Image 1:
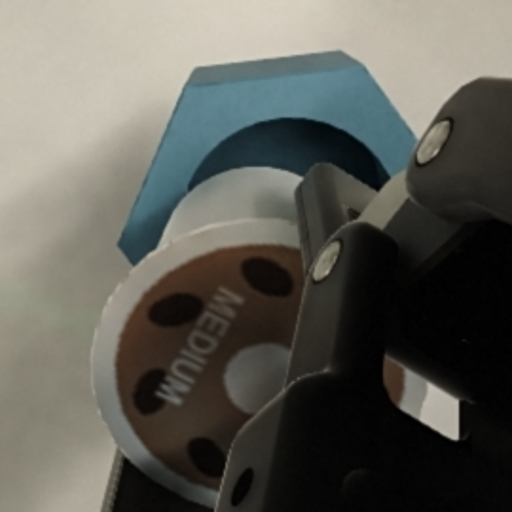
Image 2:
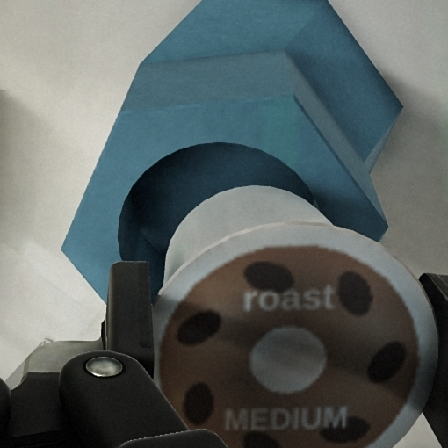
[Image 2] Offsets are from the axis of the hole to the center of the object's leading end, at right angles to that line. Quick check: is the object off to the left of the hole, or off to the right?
It's off to the right.

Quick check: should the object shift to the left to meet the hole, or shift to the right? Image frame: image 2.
It should shift to the left.

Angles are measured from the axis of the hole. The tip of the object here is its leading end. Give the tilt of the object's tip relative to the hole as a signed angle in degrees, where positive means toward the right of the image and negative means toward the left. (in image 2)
-7°

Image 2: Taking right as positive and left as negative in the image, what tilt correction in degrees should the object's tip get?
7°

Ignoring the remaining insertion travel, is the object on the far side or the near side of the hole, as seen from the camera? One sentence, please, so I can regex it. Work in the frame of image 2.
It is on the far side.

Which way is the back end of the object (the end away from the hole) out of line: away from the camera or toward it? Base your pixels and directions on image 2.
Toward it

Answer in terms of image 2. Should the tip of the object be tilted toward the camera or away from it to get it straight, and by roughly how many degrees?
Toward the camera, 4°

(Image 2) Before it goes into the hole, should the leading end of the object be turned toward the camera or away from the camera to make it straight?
toward
